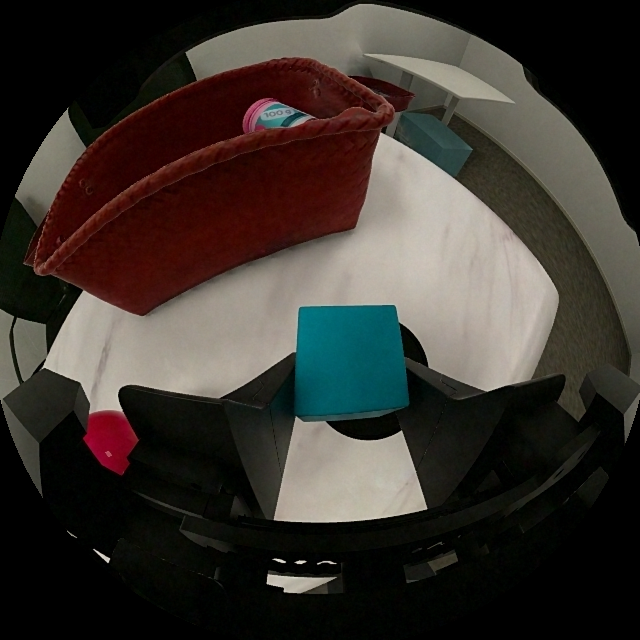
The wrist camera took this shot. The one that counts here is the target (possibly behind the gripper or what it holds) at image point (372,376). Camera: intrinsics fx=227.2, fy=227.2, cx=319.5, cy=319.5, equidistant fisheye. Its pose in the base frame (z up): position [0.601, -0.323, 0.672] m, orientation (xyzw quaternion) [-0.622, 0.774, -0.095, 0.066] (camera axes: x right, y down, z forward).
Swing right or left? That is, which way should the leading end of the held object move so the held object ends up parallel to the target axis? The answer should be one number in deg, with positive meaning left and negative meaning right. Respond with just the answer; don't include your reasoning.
-1
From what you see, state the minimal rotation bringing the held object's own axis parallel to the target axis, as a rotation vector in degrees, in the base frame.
[-4, -15, 0]
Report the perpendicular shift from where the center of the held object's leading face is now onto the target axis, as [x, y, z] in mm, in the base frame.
[-4.9, -24.6, 0.0]
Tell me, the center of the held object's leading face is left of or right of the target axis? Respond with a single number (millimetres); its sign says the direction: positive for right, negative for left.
-25.0
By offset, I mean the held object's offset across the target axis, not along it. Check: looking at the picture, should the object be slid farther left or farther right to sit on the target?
Farther right
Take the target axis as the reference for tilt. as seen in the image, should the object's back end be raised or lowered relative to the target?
it should be lowered.
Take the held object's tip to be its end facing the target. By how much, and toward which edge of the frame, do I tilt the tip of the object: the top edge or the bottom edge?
16° toward the top edge
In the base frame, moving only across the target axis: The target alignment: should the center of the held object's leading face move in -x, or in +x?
-x
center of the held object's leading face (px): (341, 380)
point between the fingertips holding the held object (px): (339, 362)
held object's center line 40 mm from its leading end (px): (354, 353)
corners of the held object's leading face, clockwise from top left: (304, 341), (375, 342), (381, 419), (301, 421)
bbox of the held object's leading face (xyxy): [301, 341, 381, 421]
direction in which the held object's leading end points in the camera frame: [-0.03, 0.48, 0.87]
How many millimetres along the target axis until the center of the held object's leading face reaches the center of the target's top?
Can't tell exactly from nearly end-on: about 29 to 46 mm. A side view would settle it.
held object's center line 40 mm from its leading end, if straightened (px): (354, 384)
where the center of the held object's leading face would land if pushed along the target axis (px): (336, 378)
